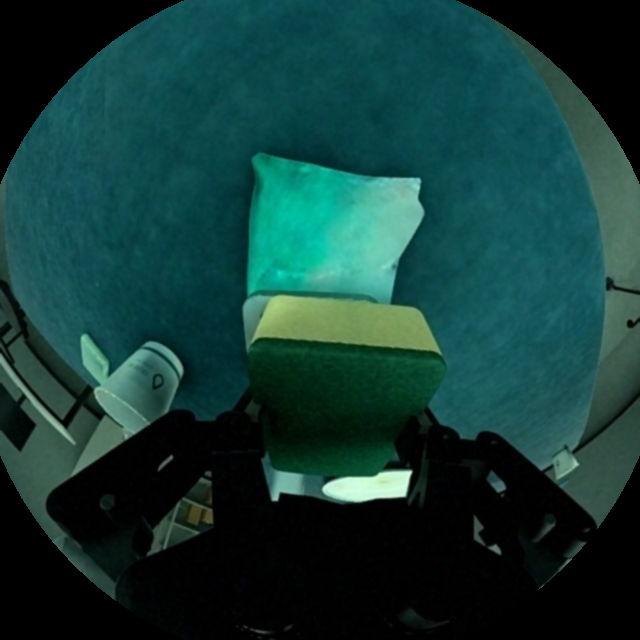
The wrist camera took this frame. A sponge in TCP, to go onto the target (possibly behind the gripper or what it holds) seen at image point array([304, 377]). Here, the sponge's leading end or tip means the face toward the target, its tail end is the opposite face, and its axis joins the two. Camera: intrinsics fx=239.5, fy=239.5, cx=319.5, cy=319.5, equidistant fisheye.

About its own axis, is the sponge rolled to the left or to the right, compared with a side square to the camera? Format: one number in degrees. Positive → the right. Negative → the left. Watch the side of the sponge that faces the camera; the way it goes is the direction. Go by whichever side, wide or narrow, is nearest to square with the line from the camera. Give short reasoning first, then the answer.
Across its leading end, its midline runs from (273, 381) to (395, 390)
Square to the camera, that would run from (274, 384) to (396, 387)
So it's rolled about 5° to the right
=> 5
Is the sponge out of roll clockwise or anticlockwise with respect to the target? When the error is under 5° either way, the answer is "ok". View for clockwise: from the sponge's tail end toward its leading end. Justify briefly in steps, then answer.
Across its leading end, its midline runs from (273, 381) to (395, 390)
Matched to the target, that would run from (273, 381) to (395, 390)
So it's rolled about 0°
=> ok
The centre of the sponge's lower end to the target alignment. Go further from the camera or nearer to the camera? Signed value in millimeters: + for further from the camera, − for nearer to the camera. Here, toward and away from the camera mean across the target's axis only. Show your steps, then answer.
Leading end at (335, 387), target at (304, 377)
Gap along the axis ≈ 9.5 mm
Pushed straight on, it lands at (336, 374)
Its miss has a component of 6.1 px nearer to the camera
Scale that way ≈ 1.19 px/mm
Offset = 6.1 / 1.19 = 5.1 mm
=> 5.1
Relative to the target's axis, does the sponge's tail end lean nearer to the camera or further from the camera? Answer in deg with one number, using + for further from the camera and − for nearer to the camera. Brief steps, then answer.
If it were straight, the sponge would be seen about 50° from end-on
It's seen about 50° from end-on
Its tail end leans 50 - 50 = 0°
=> 0
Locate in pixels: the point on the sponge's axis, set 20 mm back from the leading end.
(334, 419)
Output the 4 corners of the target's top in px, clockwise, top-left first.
(232, 290), (385, 303), (351, 427), (257, 417)
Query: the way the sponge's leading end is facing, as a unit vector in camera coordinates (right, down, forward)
[0.07, -0.56, 0.83]
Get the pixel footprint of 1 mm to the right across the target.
1.8
